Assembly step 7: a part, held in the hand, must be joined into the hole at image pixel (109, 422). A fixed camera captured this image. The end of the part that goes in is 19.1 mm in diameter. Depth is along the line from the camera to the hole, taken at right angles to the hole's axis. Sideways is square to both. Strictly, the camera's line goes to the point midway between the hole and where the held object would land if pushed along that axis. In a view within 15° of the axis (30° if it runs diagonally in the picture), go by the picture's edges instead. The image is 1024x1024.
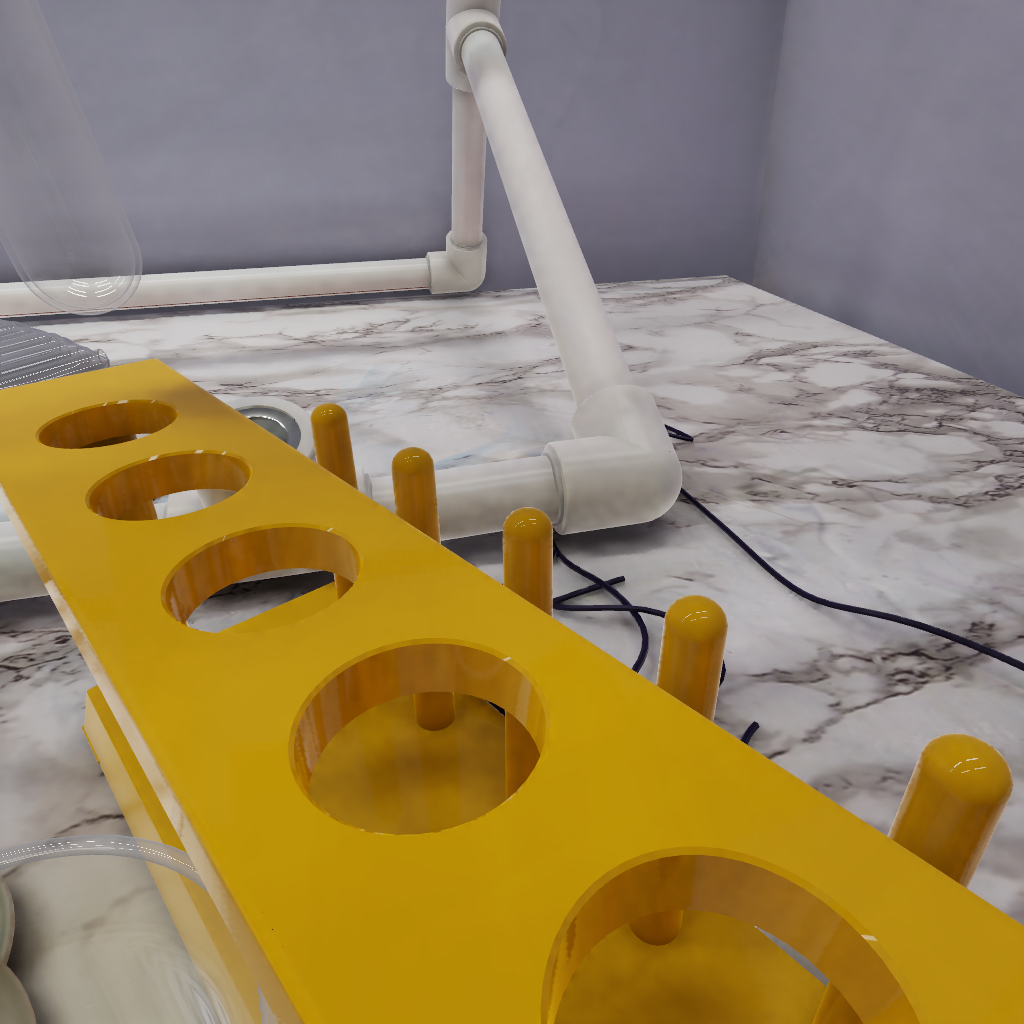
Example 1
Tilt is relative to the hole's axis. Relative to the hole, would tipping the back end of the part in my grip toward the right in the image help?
Yes
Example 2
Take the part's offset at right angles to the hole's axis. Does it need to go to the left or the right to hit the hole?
left
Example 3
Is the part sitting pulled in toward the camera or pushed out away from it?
Pushed out away from the camera, 11.7 mm.
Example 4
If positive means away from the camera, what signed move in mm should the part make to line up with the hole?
-11.7 mm
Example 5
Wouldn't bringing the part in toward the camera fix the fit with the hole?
Yes
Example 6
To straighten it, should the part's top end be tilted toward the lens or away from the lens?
Away from the lens, 3 degrees.
